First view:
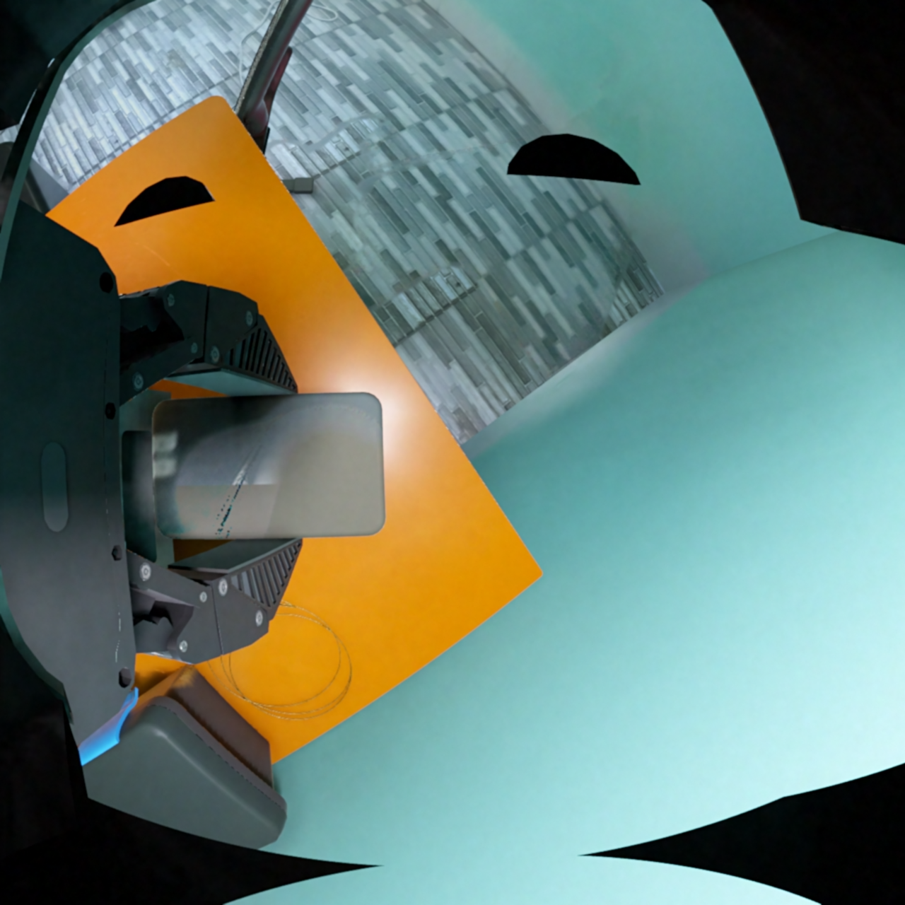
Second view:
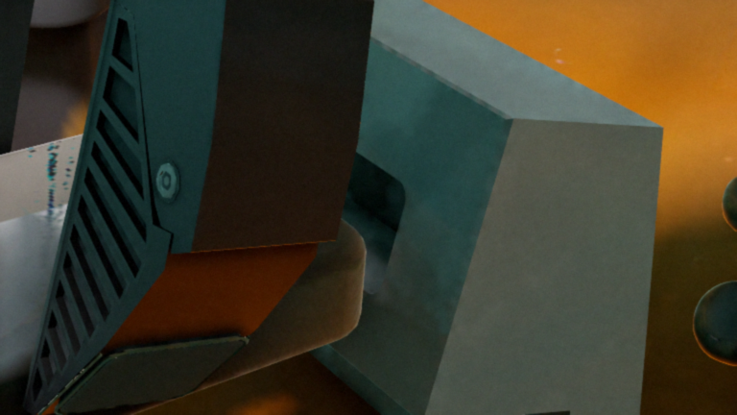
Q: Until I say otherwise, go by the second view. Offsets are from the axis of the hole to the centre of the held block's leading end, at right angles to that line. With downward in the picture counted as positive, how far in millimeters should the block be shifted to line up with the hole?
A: -6.7 mm

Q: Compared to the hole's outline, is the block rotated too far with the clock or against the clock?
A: with

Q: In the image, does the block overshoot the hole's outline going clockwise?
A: Yes.

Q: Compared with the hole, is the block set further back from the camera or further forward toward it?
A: Further forward

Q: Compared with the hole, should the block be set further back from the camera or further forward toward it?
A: Further back

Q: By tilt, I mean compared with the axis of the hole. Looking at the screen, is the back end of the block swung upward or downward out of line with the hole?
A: downward

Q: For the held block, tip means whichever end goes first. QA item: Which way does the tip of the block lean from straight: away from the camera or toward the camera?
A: The tip leans 3° toward the camera.

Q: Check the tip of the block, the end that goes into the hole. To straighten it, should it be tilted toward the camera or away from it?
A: Away from it

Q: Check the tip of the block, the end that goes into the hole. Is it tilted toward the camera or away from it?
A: Toward the camera
